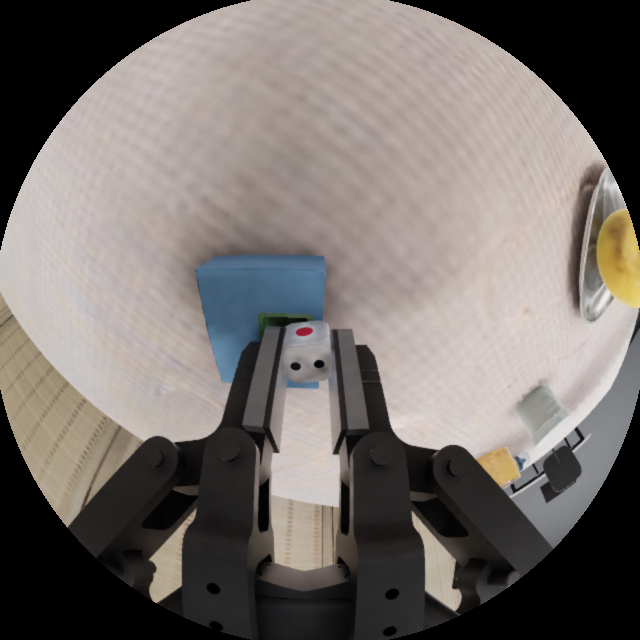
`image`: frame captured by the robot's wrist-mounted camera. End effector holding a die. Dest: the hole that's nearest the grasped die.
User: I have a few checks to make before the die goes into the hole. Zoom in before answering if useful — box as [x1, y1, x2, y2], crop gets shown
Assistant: [200, 230, 370, 400]
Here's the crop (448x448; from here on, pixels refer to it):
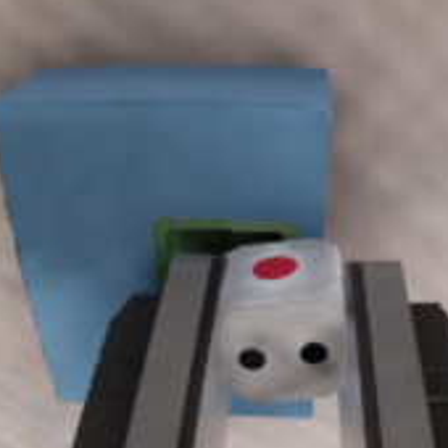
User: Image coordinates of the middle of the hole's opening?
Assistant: (226, 281)
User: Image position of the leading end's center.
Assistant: (284, 289)
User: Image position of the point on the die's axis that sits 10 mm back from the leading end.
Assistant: (283, 331)
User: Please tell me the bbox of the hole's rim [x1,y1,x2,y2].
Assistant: [163, 228, 285, 328]
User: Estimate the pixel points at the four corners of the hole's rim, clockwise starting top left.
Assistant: (163, 228), (285, 232), (283, 328), (174, 323)
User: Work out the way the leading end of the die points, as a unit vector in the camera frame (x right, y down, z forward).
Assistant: [-0.03, -0.46, 0.89]
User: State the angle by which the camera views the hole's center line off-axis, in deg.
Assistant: 35°
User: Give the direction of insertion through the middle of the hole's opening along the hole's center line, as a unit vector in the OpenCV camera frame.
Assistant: [-0.01, -0.51, 0.86]
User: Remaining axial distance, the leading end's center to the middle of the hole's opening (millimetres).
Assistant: 1.6 mm
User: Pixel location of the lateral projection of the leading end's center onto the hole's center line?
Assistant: (224, 287)
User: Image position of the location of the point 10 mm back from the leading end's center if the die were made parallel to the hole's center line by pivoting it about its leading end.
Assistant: (282, 333)
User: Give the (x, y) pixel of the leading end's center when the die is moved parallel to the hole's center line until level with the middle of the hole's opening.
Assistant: (284, 282)
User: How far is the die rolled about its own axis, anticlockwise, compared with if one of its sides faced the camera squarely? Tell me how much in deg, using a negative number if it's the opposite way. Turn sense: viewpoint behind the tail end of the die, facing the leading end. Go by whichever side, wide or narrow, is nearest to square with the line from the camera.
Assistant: 9
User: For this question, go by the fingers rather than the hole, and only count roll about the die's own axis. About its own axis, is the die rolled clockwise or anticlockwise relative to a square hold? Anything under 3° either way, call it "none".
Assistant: Anticlockwise
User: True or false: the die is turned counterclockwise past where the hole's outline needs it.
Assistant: True
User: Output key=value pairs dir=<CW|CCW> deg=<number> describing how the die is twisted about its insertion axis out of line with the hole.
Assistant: dir=CCW deg=9
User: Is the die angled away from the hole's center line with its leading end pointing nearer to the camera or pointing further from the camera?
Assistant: Further
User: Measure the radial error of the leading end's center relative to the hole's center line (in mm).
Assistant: 8.6 mm
